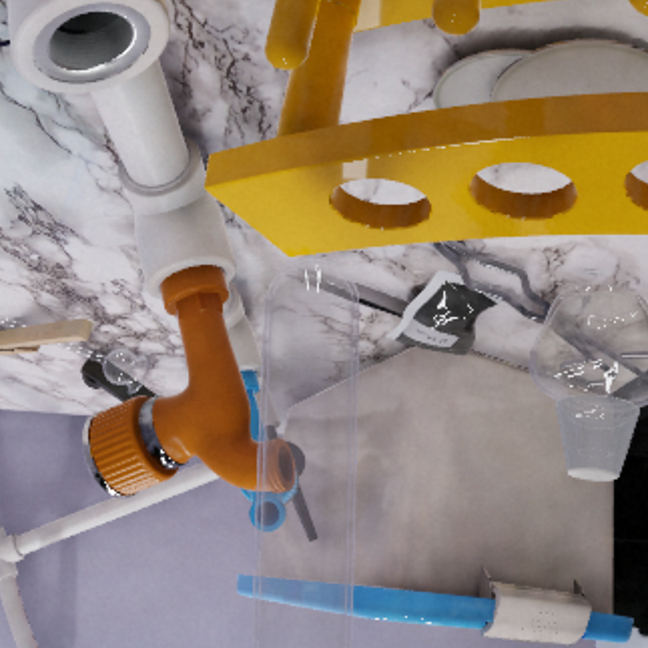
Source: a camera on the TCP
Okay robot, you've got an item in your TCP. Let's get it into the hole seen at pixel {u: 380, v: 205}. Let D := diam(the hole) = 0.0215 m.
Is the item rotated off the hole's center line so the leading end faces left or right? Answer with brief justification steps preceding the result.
Leading end at x=314, y=262
50 mm back along its center line: x=305, y=494
If it were straight, that would be at x=282, y=492
The difference has a component of 23.5 px right
At about 5.05 px/mm, that's 23.5 / 5.05 = 4.7 mm
Its tail end leans asin(4.7 / 50) = 5° that way, so its leading end points left
=> left
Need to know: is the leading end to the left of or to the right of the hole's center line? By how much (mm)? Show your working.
Leading end at x=314, y=262, hole at x=380, y=205
Gap along the axis ≈ 16.6 mm
Pushed straight in, it lands at x=324, y=197
Its miss has a component of 57.5 px left
Scale that way ≈ 4.59 px/mm
Offset = 57.5 / 4.59 = 12.5 mm
=> left, 12.5 mm
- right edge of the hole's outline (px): x=430, y=213
